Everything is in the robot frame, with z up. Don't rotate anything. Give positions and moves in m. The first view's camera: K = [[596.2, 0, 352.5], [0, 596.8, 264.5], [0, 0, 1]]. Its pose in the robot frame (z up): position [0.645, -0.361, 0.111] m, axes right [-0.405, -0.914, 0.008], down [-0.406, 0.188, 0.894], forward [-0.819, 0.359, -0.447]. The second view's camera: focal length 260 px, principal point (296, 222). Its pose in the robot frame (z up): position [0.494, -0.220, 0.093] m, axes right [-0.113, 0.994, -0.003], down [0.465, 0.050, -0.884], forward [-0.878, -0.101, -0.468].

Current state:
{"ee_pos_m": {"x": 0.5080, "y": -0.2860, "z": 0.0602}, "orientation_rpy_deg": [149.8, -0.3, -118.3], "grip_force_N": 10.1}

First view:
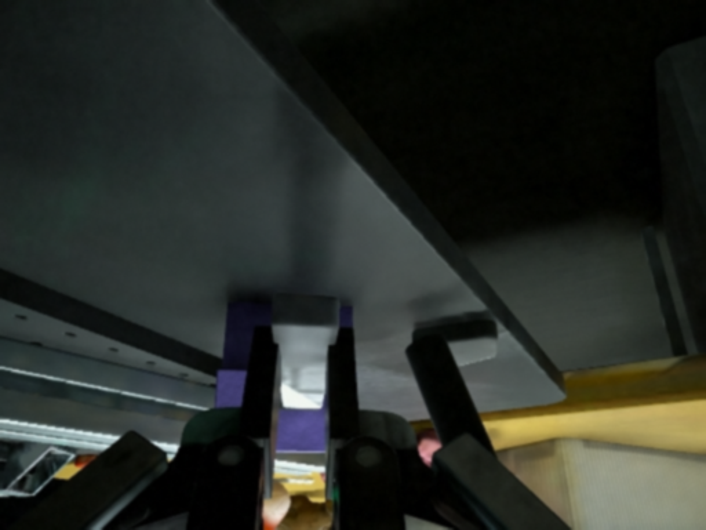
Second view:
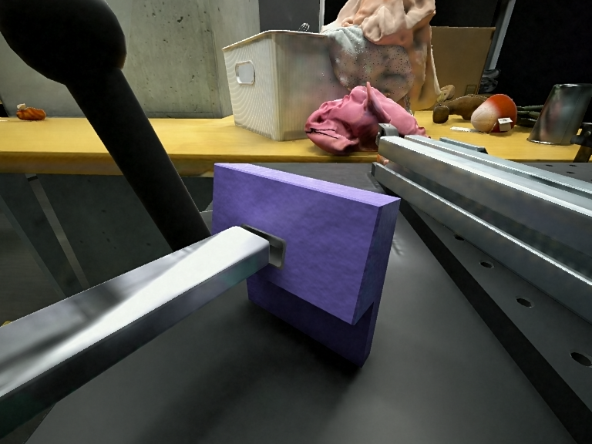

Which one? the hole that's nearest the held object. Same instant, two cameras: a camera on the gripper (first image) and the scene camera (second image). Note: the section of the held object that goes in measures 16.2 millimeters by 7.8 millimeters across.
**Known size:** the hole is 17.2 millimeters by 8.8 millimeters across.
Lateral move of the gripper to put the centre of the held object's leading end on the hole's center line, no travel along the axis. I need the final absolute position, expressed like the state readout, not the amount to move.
{"x": 0.5093, "y": -0.2840, "z": 0.0597}
